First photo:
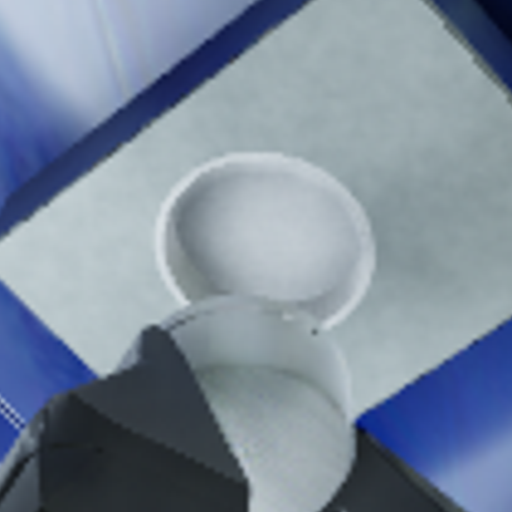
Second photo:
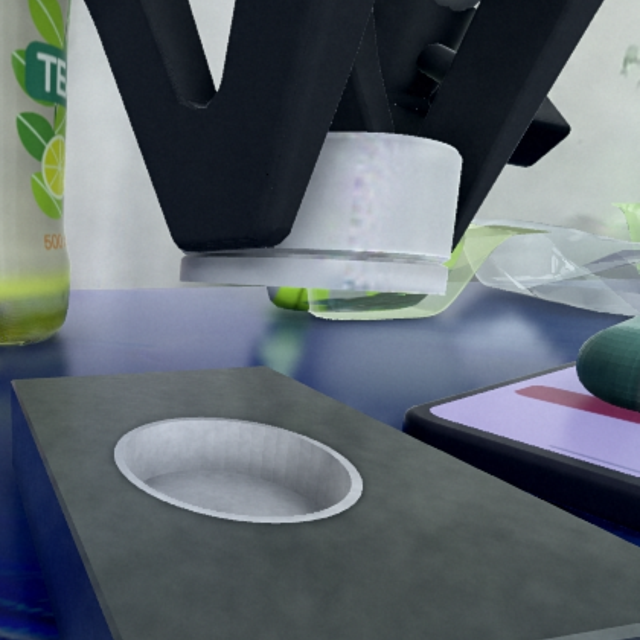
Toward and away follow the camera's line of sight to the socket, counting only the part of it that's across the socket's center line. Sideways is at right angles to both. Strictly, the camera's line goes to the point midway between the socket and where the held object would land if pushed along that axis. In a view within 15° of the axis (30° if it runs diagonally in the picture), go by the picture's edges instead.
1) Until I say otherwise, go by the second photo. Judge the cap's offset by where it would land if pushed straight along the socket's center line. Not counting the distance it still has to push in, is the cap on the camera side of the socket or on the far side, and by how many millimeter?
On the camera side, 1.3 mm.
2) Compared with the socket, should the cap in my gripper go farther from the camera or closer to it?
It should go farther from the camera.
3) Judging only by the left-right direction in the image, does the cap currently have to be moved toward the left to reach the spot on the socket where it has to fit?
Yes
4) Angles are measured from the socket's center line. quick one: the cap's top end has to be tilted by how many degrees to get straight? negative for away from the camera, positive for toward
+7°
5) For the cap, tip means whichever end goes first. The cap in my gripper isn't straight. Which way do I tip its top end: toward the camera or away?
Toward the camera.
